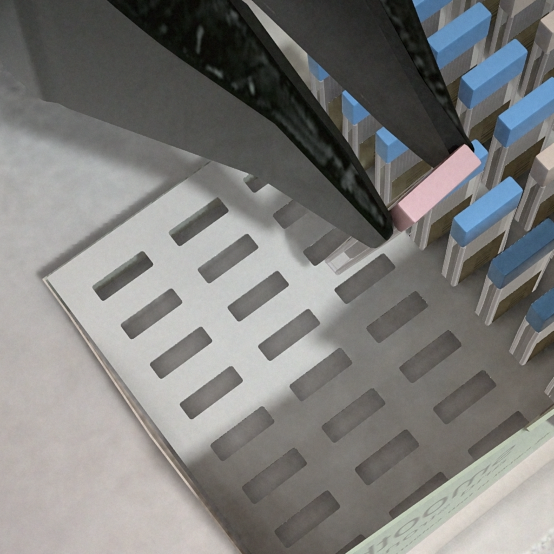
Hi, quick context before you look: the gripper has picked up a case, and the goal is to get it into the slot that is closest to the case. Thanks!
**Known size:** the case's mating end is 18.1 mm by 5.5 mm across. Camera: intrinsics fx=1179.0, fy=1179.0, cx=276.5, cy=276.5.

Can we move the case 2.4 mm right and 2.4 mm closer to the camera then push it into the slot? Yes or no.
No. That move goes the wrong way. Swing the case's top 12° left and 12° farther from the camera, pivoting on its lower end. Turn it 6° clockwise, as seen from its top. Move the case 2.4 mm right and 2.4 mm farther from the camera. Then push it straight in.

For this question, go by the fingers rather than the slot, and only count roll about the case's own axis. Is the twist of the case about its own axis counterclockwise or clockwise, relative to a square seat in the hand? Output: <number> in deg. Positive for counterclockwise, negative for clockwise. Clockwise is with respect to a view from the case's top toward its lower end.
-7

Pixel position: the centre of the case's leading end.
[356, 245]

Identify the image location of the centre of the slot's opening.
[364, 278]

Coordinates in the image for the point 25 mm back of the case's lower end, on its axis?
[379, 227]

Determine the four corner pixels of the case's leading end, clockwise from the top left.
[322, 260], [375, 214], [389, 230], [337, 277]

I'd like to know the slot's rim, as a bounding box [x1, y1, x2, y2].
[332, 251, 397, 305]

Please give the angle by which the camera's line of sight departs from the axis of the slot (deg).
20

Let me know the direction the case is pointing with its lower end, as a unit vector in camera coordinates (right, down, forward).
[-0.15, 0.13, 0.98]

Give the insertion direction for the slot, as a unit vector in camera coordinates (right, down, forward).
[0.06, 0.34, 0.94]

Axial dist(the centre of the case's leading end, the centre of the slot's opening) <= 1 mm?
no

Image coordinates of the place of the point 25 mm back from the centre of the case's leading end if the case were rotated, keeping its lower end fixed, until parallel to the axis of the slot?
[356, 205]

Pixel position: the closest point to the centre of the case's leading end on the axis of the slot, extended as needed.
[366, 236]

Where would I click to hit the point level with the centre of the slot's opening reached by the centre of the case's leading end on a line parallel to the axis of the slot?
[356, 286]
